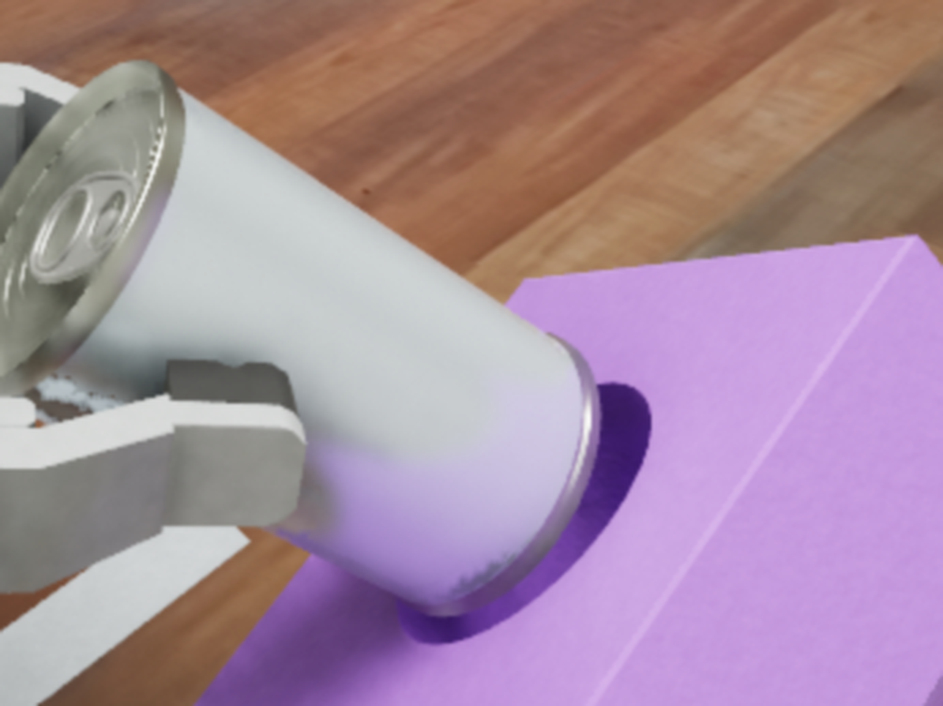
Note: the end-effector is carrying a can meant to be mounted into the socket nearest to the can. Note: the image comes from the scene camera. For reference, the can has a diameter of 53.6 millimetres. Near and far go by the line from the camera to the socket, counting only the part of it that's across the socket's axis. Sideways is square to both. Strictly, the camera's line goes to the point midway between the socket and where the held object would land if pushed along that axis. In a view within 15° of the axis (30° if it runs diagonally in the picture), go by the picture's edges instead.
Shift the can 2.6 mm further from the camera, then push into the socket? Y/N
No. That move goes the wrong way. Tilt the can's back end 11 degrees toward the top of the picture and 13 degrees further from the camera, pivoting on its leading end. Shift the can 2.6 mm nearer to the camera. Then guide it straight in.
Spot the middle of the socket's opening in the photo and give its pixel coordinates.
(519, 508)
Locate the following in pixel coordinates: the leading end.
(487, 473)
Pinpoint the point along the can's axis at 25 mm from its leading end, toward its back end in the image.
(381, 412)
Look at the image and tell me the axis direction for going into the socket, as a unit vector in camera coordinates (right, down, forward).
[0.65, 0.64, 0.42]
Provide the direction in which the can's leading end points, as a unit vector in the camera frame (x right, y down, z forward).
[0.68, 0.40, 0.61]
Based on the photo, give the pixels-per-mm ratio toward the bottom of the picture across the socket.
5.7
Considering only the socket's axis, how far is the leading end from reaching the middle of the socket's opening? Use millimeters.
7.9 mm
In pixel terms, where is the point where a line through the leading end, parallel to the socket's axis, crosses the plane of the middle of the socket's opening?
(517, 502)
